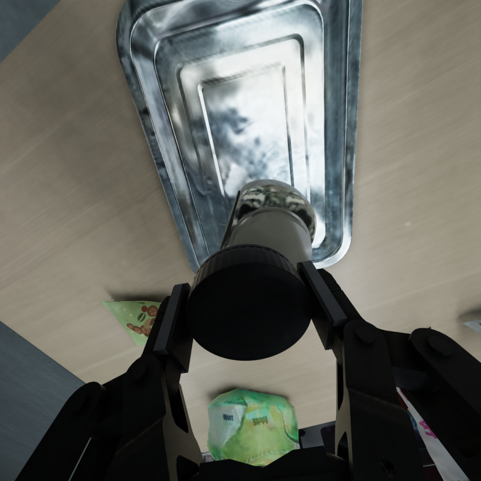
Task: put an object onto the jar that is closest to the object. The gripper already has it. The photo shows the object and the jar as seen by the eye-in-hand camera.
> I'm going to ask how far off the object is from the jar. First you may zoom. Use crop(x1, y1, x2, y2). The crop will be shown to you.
crop(70, 130, 320, 380)
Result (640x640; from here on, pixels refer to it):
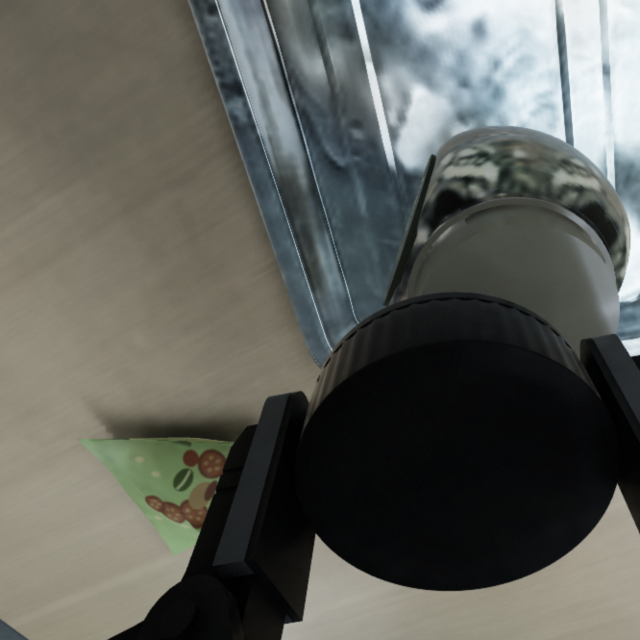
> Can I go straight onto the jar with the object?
No. Tilt the object's back end 3.3° to the left, pivoting on its leading end. Move the object 19.8 mm to the right and 7.9 mm nearer to the camera. Then slide it straight on.
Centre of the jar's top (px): (517, 322)
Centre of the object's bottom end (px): (451, 416)
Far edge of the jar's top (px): (527, 404)
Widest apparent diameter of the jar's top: 203 px
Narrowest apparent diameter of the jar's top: 177 px
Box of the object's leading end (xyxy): [312, 292, 587, 516]
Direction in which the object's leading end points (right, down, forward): [-0.04, -0.38, 0.92]
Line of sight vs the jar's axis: 28.8°
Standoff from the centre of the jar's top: 26.1 mm
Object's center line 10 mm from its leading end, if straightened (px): (451, 447)
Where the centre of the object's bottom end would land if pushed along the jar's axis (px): (450, 356)
